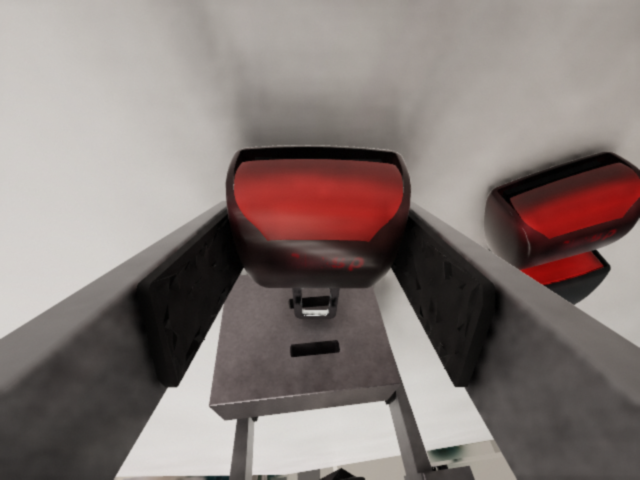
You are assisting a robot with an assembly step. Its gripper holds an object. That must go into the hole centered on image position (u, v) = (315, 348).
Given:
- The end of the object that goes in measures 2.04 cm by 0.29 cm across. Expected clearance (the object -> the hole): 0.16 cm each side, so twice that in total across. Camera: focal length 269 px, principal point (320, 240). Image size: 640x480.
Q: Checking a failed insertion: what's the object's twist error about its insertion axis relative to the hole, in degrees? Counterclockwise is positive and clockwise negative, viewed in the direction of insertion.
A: -5.9°
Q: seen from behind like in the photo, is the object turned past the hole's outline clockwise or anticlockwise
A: clockwise
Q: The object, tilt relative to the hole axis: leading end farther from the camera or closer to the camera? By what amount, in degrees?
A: 0.4 deg farther
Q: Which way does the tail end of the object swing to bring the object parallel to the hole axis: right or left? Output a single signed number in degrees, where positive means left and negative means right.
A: -0.5
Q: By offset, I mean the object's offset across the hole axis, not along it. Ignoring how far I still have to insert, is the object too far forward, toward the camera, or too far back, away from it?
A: It's too far back.
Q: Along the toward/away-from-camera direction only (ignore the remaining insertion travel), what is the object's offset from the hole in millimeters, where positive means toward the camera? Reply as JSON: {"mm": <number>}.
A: {"mm": -15}
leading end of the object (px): (315, 317)
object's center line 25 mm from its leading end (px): (315, 290)
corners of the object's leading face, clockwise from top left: (297, 314), (333, 314), (333, 319), (297, 319)
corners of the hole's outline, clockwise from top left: (290, 344), (338, 339), (340, 352), (290, 357)
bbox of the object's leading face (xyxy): [297, 314, 333, 319]
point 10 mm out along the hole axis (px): (315, 339)
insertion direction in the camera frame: [-0.03, 0.69, 0.73]
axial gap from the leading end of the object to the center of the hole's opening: 3 mm
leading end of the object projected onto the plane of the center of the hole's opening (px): (315, 320)
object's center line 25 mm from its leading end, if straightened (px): (316, 289)
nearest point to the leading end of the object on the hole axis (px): (315, 345)
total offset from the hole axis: 15 mm
